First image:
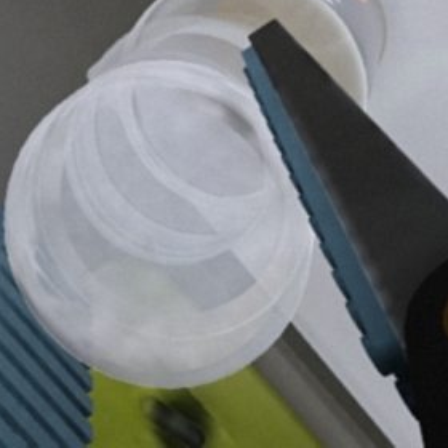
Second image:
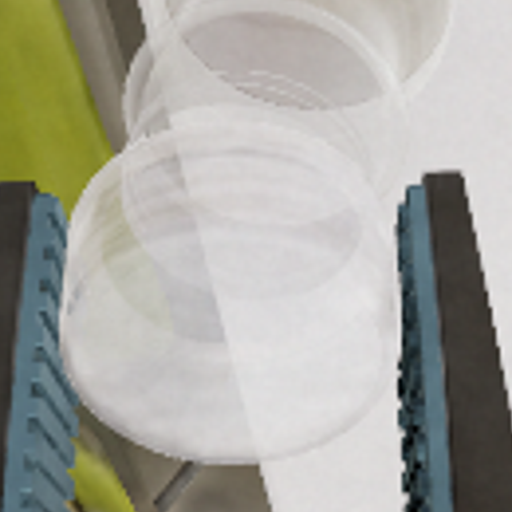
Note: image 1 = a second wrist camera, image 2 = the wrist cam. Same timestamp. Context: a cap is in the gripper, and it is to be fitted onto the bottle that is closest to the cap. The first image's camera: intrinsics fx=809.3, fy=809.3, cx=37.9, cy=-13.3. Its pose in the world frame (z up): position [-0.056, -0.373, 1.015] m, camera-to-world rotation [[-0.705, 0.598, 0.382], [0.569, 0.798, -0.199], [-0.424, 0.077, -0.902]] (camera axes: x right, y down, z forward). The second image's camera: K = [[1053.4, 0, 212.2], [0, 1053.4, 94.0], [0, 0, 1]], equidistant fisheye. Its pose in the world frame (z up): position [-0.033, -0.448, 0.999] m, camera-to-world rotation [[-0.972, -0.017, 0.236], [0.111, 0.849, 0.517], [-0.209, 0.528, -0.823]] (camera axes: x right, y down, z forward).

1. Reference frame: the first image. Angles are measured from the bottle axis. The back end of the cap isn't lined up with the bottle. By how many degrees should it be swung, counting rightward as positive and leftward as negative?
-8°
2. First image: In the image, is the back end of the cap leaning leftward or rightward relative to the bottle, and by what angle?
Rightward, 8°
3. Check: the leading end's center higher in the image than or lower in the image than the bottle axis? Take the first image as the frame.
lower
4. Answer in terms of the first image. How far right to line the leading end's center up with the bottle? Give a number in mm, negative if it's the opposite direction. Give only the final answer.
-2.3
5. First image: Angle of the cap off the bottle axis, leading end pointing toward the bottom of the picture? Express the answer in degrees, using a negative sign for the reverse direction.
+7
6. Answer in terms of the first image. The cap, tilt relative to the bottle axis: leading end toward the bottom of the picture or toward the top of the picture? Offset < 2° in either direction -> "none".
down
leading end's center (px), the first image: (168, 199)
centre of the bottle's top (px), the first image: (164, 158)
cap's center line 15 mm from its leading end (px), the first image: (153, 223)
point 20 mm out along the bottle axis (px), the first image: (123, 197)
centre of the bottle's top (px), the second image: (244, 194)
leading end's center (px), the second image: (231, 251)
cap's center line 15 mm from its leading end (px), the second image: (230, 332)
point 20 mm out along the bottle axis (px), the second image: (212, 298)
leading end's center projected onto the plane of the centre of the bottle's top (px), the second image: (240, 223)
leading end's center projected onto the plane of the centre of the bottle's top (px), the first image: (178, 187)
